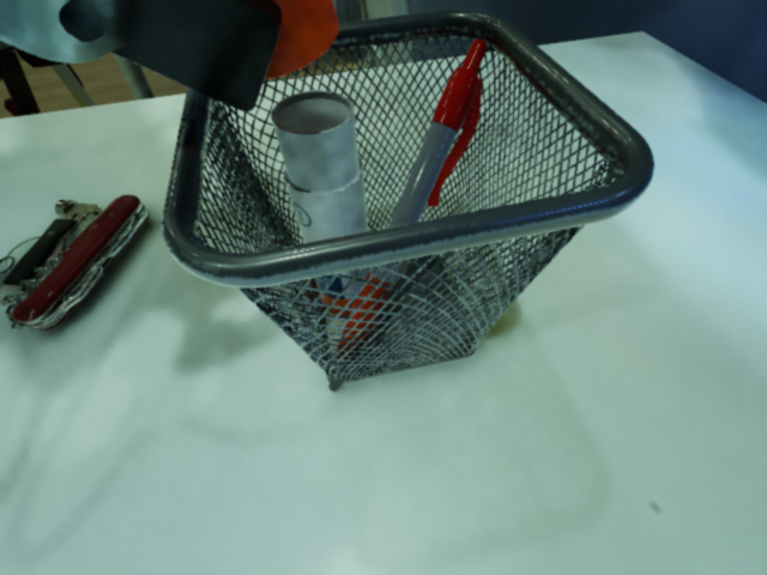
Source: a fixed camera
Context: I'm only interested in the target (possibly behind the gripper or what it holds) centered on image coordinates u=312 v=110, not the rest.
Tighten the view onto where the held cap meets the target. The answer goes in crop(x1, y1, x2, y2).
crop(170, 0, 420, 250)
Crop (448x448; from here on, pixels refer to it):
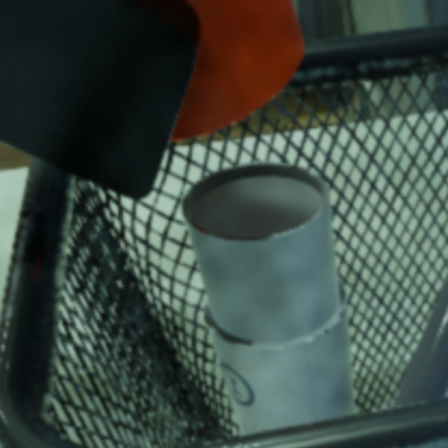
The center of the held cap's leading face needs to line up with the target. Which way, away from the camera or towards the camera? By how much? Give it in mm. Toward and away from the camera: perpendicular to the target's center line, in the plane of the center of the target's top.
2 mm away
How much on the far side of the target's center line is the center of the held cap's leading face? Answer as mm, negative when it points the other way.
-2
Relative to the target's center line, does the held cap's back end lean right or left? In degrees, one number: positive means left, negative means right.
13
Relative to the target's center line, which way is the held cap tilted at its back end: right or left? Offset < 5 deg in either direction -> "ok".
Left
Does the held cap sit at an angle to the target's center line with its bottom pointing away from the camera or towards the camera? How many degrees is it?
5 deg away
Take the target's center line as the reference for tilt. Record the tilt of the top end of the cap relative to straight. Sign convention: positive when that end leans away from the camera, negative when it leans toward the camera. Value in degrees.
-5°
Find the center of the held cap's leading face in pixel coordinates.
(207, 76)
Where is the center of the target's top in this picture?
(256, 198)
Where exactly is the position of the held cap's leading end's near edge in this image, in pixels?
(220, 131)
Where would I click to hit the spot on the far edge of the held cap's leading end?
(197, 29)
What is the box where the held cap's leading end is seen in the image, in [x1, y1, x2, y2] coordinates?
[114, 16, 304, 143]
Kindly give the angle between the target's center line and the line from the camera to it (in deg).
63
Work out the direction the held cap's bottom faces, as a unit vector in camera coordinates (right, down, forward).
[0.21, 0.43, 0.88]
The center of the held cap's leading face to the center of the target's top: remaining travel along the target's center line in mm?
18 mm
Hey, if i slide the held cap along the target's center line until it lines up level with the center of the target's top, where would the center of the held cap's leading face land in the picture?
(237, 207)
